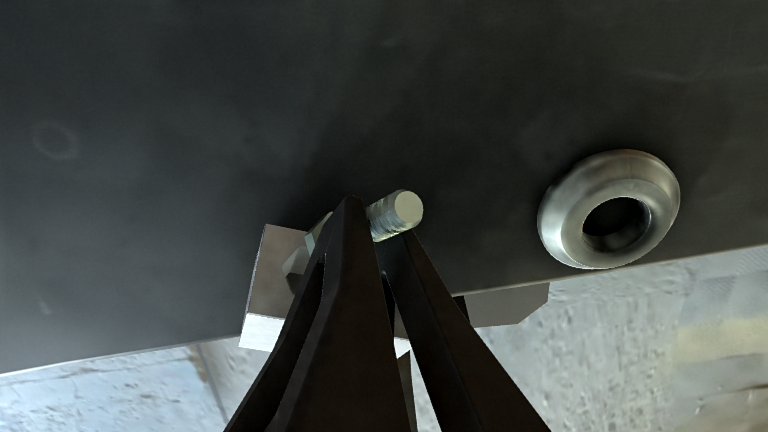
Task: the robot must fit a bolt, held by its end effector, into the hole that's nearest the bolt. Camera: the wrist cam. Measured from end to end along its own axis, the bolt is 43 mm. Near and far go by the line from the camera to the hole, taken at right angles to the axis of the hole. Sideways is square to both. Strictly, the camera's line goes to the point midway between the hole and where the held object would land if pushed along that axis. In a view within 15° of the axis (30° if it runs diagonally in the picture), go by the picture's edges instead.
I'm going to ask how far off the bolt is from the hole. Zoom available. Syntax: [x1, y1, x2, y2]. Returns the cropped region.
[240, 70, 500, 330]
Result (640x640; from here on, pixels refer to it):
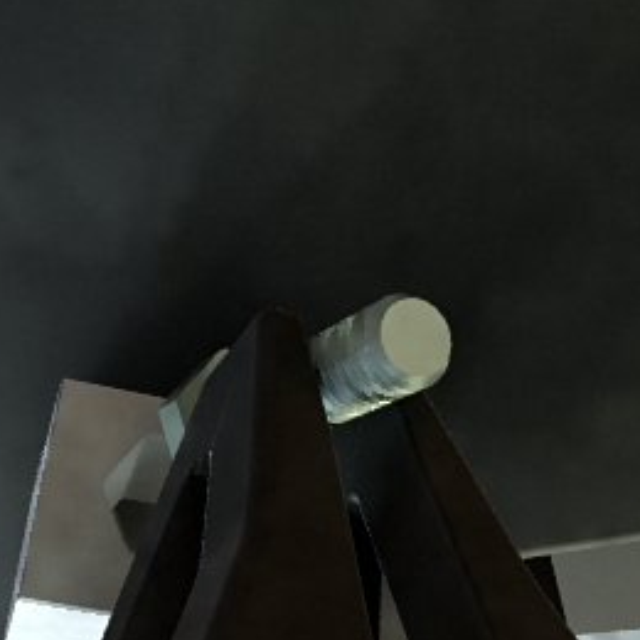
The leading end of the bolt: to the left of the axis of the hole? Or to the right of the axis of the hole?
Right
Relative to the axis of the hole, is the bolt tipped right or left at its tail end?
Right
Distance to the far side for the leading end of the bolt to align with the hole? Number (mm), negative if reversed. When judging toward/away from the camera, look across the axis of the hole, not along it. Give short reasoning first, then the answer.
Leading end at (222, 430), hole at (174, 497)
Gap along the axis ≈ 13.8 mm
Pushed straight in, it lands at (199, 474)
Its miss has a component of 31.1 px to the far side
Scale that way ≈ 7.97 px/mm
Offset = 31.1 / 7.97 = 3.9 mm
=> -3.9
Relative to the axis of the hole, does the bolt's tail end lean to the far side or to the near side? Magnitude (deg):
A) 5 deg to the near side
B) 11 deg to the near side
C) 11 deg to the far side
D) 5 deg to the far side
A
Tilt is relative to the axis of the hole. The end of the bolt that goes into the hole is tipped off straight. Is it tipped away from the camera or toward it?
away
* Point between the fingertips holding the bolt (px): (303, 362)
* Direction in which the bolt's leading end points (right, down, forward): [-0.45, 0.22, 0.86]
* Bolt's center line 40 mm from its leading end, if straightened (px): (314, 254)
